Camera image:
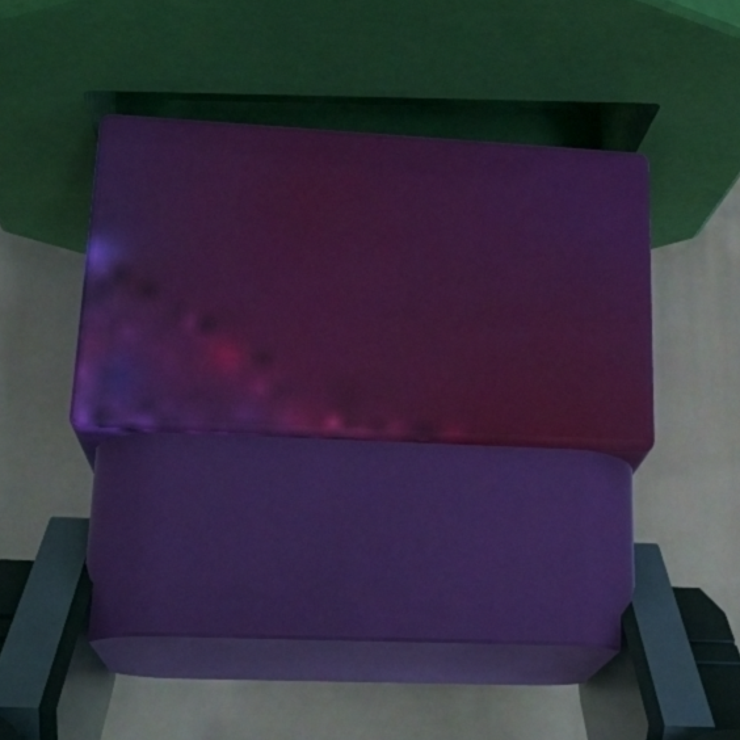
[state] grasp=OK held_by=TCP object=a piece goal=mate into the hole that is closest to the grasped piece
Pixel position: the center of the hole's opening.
(373, 157)
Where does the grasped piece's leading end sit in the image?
(375, 191)
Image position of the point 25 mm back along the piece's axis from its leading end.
(369, 383)
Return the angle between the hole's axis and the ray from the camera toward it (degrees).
67
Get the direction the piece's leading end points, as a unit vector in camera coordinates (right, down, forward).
[0.00, -0.95, 0.31]
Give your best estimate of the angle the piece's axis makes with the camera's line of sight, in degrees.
64
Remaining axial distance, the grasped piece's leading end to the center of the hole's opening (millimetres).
4.3 mm
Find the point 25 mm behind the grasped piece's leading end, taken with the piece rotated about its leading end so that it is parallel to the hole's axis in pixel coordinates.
(381, 388)
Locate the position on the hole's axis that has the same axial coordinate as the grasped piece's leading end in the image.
(373, 190)
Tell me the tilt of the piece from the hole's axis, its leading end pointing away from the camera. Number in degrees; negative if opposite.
5
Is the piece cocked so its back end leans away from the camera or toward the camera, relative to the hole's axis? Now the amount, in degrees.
5 degrees toward
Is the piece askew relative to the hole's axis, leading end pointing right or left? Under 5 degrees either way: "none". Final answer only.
none
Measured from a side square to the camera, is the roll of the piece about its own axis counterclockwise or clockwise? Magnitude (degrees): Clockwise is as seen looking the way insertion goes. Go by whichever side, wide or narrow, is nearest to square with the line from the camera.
2 degrees clockwise
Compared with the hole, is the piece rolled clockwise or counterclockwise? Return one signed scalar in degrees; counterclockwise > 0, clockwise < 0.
1
